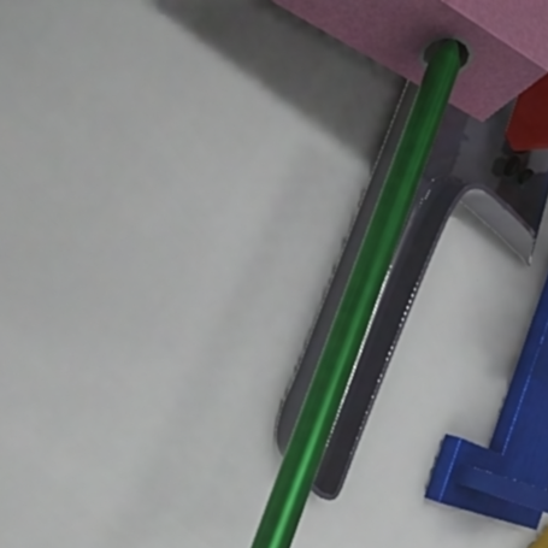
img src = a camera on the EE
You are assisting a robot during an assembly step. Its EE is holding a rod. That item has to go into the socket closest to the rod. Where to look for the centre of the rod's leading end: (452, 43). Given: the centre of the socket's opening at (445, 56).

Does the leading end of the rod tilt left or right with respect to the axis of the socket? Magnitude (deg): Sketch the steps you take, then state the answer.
Leading end at (452, 43)
50 mm back along its center line: (400, 187)
If it were straight, that would be at (439, 199)
The difference has a component of 39.4 px left
At about 3.66 px/mm, that's 39.4 / 3.66 = 10.8 mm
Its rear end leans asin(10.8 / 50) = 12° that way, so its leading end points right
Answer: right, 12°

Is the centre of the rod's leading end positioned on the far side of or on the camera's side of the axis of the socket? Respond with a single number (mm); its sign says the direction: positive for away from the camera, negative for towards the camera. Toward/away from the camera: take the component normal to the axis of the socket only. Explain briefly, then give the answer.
Leading end at (452, 43), socket at (445, 56)
Gap along the axis ≈ 3.1 mm
Pushed straight in, it lands at (453, 34)
Its miss has a component of 22.5 px towards the camera
Scale that way ≈ 2.69 px/mm
Offset = 22.5 / 2.69 = 8.4 mm
Answer: -8.4

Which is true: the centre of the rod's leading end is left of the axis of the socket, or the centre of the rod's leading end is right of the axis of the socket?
right

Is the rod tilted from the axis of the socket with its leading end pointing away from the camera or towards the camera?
away

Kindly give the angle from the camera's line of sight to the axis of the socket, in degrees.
48°

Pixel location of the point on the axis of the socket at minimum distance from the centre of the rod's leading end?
(445, 65)
